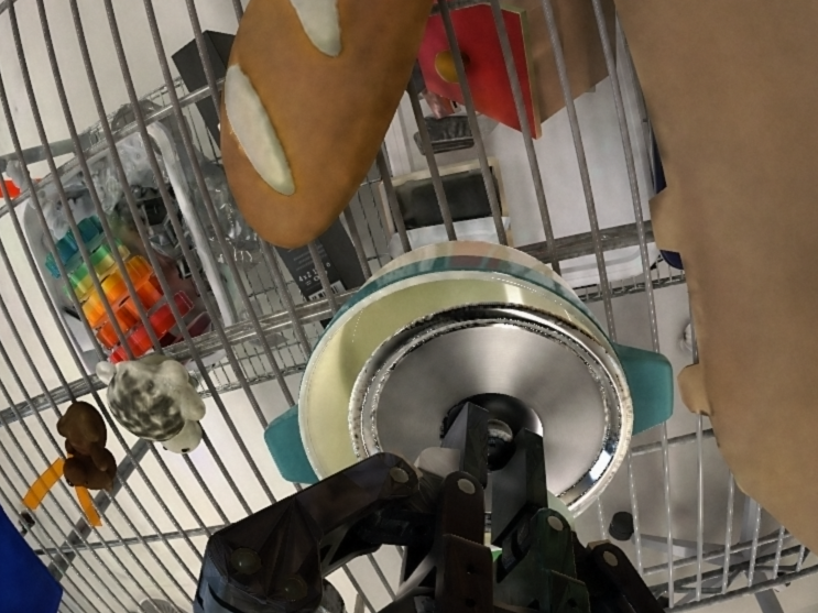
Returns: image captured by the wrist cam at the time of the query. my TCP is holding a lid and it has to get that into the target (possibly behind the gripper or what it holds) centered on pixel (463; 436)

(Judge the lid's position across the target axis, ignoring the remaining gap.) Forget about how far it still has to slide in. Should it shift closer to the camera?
No
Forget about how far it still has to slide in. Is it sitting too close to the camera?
Yes
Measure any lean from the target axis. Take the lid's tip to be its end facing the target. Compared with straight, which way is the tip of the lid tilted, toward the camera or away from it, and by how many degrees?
Toward the camera, 3°
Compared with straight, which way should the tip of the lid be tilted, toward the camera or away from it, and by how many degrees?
Away from the camera, 3°
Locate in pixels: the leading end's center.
[490, 428]
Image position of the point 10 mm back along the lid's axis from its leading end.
[491, 446]
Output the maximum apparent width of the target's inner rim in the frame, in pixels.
319 px
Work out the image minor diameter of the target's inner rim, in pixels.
270 px
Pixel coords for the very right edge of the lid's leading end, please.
[611, 428]
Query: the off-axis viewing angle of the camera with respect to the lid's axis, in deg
37°
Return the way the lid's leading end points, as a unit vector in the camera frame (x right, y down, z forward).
[-0.02, -0.55, 0.84]
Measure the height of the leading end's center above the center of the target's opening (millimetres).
7.1 mm
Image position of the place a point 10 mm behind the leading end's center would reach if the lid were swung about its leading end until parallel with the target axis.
[491, 445]
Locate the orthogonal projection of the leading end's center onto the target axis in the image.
[463, 447]
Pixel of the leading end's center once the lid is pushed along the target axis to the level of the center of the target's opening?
[490, 417]
